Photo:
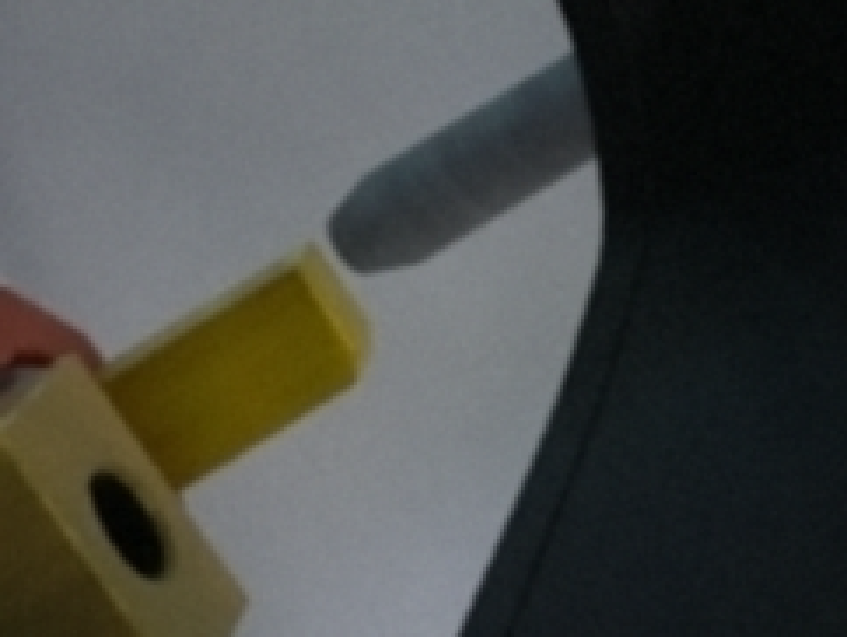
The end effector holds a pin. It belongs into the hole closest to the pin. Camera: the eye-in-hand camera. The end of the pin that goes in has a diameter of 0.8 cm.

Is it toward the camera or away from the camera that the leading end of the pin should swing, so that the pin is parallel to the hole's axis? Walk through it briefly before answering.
Leading end at (345, 246)
10 mm back along its center line: (465, 175)
If it were straight, that would be at (468, 172)
The difference has a component of 3.2 px toward the camera
At about 2.63 px/mm, that's 3.2 / 2.63 = 1.2 mm
Its back end leans asin(1.2 / 10) = 7° that way, so its leading end points away from the camera
Answer: toward
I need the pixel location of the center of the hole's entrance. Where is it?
(131, 522)
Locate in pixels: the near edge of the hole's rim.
(110, 537)
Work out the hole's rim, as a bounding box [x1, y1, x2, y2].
[93, 469, 169, 576]
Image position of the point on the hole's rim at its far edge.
(152, 508)
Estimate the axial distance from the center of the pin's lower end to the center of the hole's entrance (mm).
21.6 mm
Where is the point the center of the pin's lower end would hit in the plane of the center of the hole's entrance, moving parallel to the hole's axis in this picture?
(65, 416)
